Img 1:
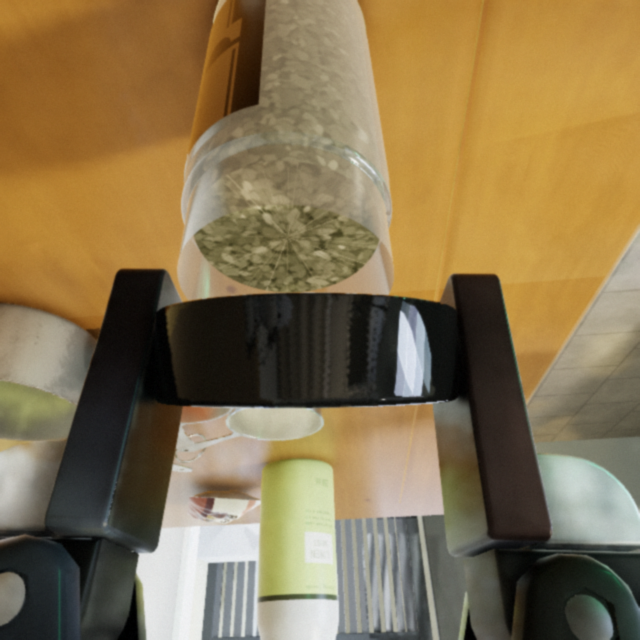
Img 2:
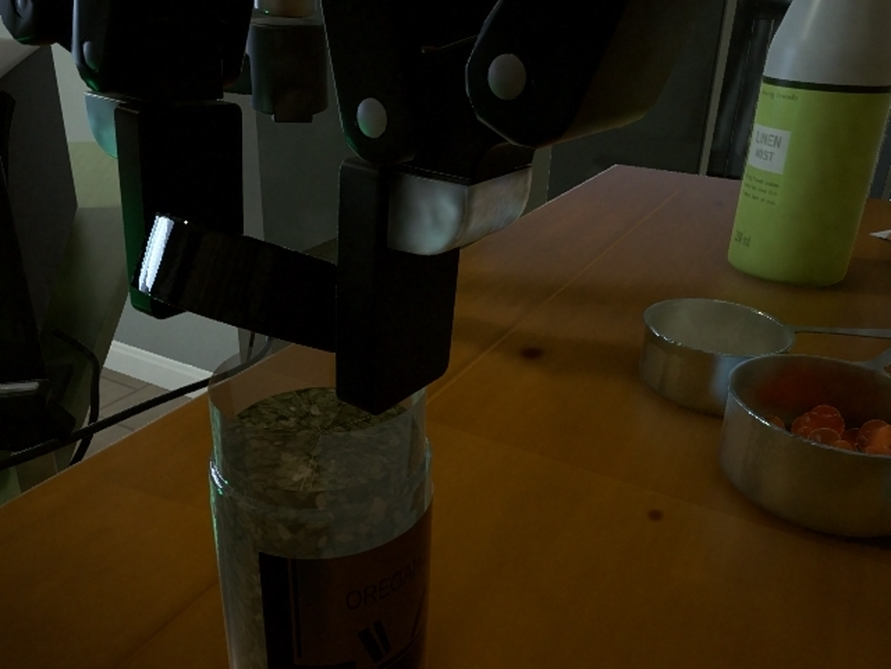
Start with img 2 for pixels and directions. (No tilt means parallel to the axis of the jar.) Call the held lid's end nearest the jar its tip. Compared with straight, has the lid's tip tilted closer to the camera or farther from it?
Closer to the camera.
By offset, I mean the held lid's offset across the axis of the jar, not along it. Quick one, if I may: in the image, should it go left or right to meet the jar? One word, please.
right
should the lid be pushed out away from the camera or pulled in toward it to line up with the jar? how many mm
pushed out away from the camera, 3 mm
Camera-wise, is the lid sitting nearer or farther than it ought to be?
nearer
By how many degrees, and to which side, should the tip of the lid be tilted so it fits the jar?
19.3° to the right
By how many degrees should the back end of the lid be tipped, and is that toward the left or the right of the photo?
19.3°, toward the left.
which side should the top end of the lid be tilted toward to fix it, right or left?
left
